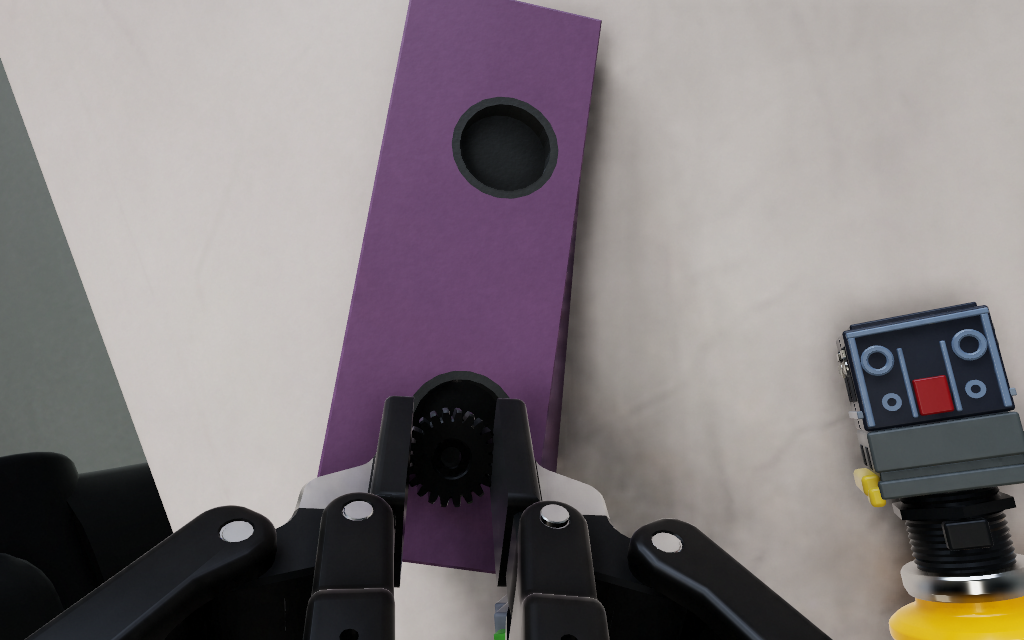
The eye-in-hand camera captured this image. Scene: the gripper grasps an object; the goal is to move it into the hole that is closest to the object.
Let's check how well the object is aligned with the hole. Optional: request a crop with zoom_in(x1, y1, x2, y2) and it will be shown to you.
zoom_in(330, 350, 580, 600)
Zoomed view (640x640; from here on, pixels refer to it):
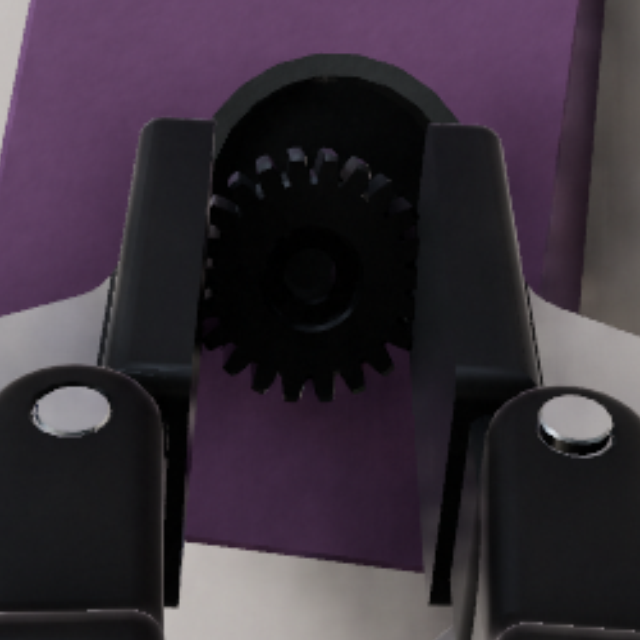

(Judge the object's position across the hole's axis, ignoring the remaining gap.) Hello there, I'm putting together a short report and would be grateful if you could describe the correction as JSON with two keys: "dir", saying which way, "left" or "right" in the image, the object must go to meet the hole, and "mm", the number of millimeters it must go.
{"dir": "right", "mm": 3}

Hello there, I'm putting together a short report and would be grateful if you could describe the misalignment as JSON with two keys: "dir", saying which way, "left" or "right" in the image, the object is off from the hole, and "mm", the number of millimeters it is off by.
{"dir": "left", "mm": 3}

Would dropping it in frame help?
No

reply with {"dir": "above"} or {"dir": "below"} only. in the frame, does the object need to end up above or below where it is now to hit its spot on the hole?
{"dir": "above"}

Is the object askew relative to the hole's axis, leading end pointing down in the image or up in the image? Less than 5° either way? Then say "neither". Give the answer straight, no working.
Up

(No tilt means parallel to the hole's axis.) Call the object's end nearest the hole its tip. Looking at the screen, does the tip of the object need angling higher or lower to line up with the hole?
Lower
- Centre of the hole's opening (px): x=335, y=201
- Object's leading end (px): x=307, y=263
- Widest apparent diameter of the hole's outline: 256 px
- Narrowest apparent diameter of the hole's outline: 249 px
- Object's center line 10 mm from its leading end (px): x=311, y=276
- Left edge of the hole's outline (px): x=207, y=200
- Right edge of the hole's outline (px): x=460, y=201
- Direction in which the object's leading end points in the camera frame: [-0.11, 0.06, 0.99]
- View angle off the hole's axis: 6°
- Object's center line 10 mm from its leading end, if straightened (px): x=316, y=263
